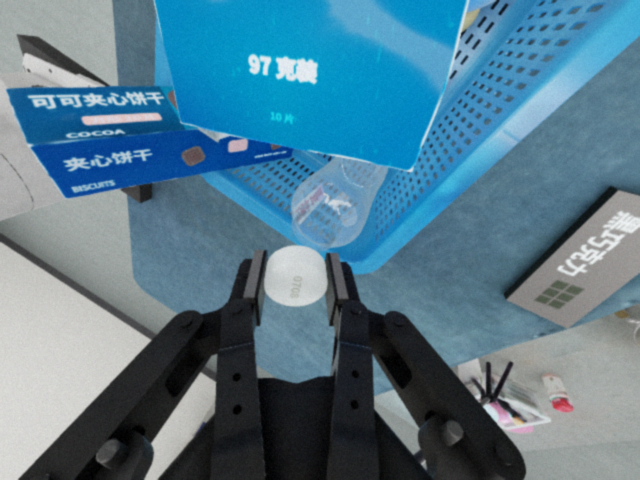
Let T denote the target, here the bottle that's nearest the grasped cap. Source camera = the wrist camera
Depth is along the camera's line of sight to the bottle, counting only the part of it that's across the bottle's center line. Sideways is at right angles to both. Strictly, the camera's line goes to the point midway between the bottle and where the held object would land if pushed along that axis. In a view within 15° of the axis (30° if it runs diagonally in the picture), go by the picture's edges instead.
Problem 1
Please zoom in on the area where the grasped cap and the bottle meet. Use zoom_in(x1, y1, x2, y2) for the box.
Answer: zoom_in(240, 200, 360, 320)
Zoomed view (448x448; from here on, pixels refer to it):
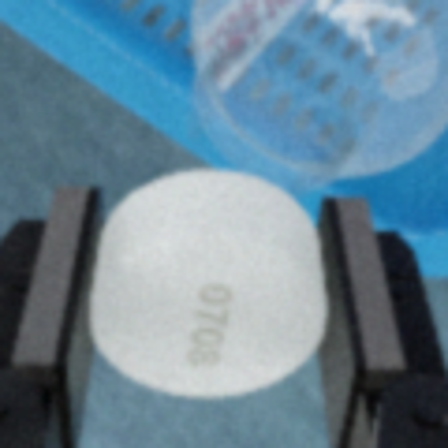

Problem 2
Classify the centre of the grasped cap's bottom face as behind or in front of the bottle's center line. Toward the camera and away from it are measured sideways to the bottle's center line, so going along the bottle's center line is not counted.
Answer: behind

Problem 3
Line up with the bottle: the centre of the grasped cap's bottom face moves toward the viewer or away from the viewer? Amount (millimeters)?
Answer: 9.7 mm toward

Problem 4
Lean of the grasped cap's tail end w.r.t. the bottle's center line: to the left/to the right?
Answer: right

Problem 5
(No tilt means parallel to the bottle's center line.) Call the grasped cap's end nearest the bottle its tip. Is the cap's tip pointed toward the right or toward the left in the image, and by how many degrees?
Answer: Toward the left, 22°
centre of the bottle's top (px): x=261, y=134
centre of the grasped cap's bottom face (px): x=210, y=250
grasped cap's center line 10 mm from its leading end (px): x=209, y=295
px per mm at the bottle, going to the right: 5.7
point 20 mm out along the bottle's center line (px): x=213, y=199
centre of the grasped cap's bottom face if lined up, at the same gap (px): x=212, y=201
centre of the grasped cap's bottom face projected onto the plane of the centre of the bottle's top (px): x=257, y=182
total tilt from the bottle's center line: 24°
